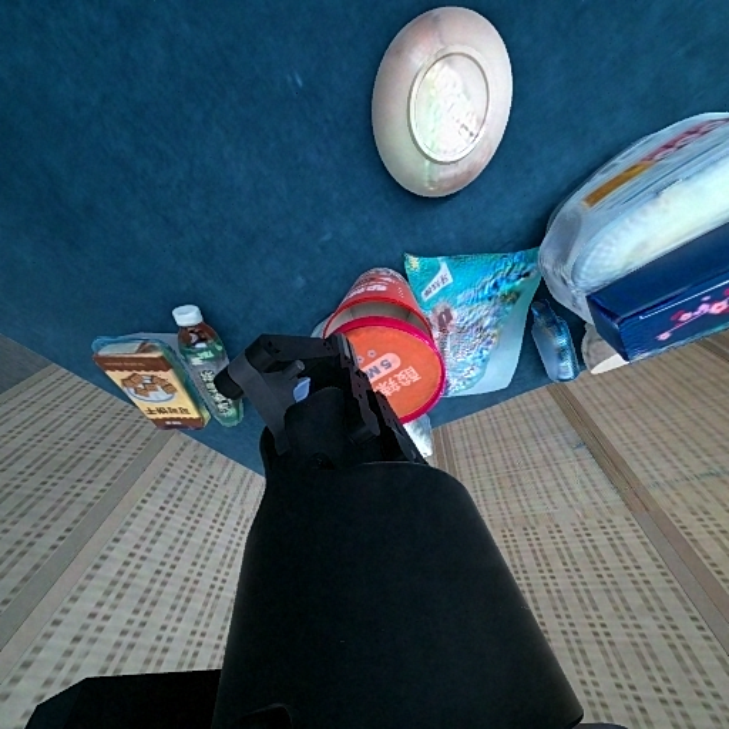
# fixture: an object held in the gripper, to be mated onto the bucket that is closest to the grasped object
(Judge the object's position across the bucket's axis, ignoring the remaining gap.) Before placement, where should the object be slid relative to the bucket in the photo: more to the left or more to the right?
It should be slid more to the left.

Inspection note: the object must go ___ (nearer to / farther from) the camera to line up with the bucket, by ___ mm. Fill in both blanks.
Nearer to, 8 mm

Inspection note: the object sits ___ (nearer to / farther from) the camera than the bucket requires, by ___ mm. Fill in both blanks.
Farther from, 8 mm

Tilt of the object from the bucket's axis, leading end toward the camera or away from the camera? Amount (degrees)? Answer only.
0°

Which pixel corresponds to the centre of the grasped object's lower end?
(378, 373)

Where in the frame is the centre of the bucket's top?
(376, 351)

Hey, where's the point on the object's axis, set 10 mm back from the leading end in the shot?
(379, 380)

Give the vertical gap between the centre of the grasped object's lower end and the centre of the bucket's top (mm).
23

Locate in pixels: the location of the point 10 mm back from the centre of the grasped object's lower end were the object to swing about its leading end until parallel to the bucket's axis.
(378, 380)
